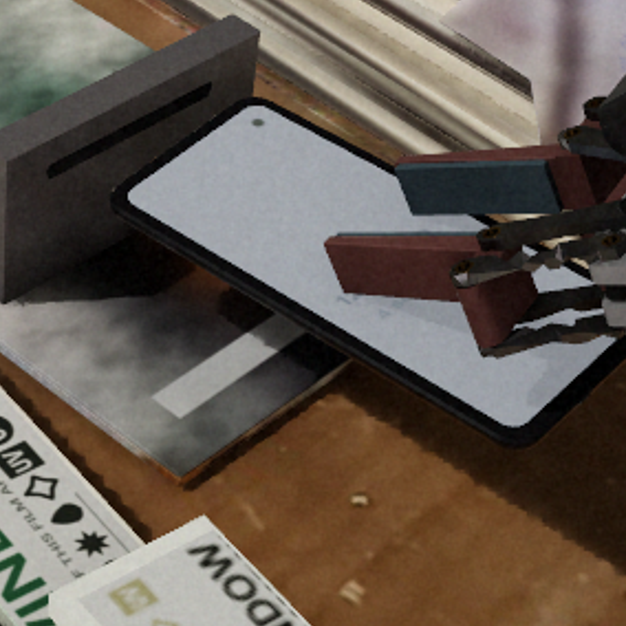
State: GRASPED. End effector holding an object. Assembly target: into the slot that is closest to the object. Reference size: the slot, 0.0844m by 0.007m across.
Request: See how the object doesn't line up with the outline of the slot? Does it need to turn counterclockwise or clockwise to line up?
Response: clockwise
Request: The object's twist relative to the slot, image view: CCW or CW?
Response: CCW
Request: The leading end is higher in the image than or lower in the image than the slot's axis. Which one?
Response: higher
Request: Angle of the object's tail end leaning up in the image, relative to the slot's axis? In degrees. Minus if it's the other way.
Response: 4
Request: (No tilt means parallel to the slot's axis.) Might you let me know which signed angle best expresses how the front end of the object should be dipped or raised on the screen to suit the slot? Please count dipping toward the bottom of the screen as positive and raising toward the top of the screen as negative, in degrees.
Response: -4°
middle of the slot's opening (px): (131, 129)
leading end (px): (176, 147)
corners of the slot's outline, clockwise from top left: (47, 166), (212, 80), (210, 95), (46, 181)
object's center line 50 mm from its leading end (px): (280, 206)
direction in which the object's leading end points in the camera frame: [-0.72, -0.45, 0.53]
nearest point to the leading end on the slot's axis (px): (170, 155)
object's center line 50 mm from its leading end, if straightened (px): (275, 214)
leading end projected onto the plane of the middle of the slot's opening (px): (138, 120)
